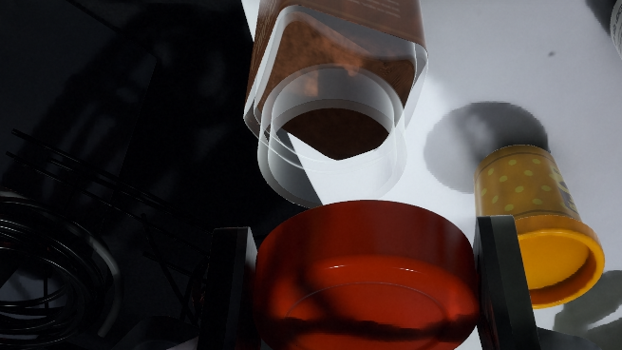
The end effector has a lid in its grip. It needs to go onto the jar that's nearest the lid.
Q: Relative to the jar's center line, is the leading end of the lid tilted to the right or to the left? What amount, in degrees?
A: 0°
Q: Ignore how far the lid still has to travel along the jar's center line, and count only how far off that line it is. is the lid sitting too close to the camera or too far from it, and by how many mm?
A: too close to the camera, 9.6 mm
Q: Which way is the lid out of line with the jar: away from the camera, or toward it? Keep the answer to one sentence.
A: It is out of line toward the camera.
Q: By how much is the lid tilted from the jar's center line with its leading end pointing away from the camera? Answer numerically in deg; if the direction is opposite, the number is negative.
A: -6
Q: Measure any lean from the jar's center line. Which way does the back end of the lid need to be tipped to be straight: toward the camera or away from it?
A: The back end needs to be tipped toward the camera.
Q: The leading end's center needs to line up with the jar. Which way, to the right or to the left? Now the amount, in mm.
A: left, 6.9 mm
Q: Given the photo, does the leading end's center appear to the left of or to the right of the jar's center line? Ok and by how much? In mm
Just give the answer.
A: right, 6.9 mm
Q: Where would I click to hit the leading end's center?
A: [364, 266]
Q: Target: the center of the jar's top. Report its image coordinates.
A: [332, 159]
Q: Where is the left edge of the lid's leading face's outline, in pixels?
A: [255, 267]
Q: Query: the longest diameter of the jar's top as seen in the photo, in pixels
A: 150 px
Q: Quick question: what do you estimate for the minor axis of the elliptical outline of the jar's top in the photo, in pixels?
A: 112 px
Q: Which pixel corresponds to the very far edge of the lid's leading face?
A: [363, 320]
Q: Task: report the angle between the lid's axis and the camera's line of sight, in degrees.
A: 57°
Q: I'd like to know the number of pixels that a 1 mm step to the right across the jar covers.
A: 3.9
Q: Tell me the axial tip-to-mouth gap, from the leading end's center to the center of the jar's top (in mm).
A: 43.3 mm
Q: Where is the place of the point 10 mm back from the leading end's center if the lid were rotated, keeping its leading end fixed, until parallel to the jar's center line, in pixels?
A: [365, 305]
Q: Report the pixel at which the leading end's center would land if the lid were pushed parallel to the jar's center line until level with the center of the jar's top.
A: [359, 130]
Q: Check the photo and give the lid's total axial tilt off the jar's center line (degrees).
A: 7°
